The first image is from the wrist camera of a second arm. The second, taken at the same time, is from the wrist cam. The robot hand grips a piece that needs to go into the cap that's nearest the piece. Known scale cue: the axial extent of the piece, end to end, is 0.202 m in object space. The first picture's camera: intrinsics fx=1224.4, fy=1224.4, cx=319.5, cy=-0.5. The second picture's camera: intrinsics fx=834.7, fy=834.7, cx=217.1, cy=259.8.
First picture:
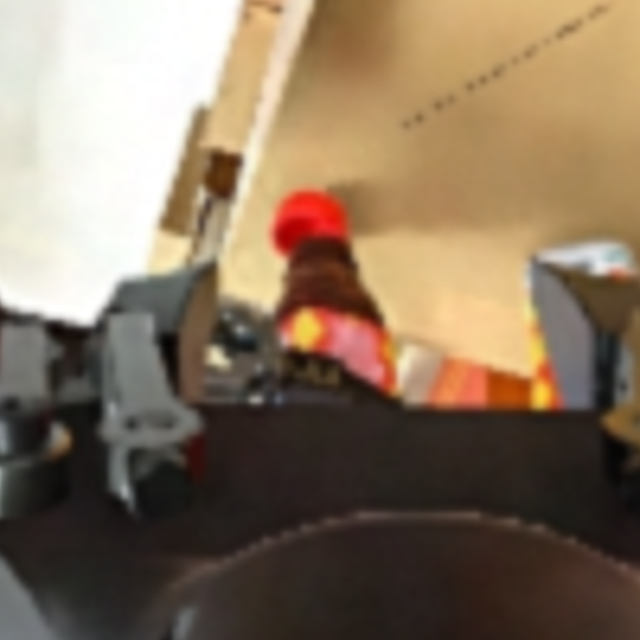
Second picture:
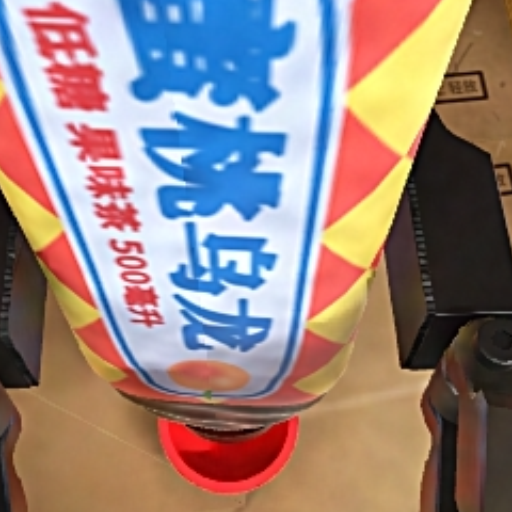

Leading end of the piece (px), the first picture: [321, 256]
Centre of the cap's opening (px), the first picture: [307, 239]
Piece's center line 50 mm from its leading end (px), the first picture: [325, 332]
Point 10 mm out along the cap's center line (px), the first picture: [305, 252]
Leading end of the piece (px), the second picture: [228, 383]
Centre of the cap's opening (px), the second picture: [228, 419]
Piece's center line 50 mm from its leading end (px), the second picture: [223, 307]
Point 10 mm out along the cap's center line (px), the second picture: [228, 414]
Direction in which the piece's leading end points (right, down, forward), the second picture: [0.03, 0.47, 0.88]
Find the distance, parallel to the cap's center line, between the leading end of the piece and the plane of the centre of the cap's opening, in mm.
Can't tell exactly at this size: about 0 to 61 mm. A closer look would settle it.
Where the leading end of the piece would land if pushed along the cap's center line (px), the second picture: [228, 389]
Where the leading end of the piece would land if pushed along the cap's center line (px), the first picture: [323, 245]
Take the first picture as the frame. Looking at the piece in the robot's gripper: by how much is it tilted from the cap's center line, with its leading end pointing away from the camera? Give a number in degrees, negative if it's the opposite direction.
-1
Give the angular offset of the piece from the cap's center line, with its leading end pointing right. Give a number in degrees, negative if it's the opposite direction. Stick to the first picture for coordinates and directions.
-9
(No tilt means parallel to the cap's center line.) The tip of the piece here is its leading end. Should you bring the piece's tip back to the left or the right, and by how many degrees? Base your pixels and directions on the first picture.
The right, 9°
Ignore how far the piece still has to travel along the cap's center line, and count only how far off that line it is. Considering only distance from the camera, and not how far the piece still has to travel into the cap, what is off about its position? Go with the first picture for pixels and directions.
It is too far from the camera
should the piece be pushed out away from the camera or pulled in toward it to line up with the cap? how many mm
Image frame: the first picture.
pulled in toward the camera, 2.4 mm
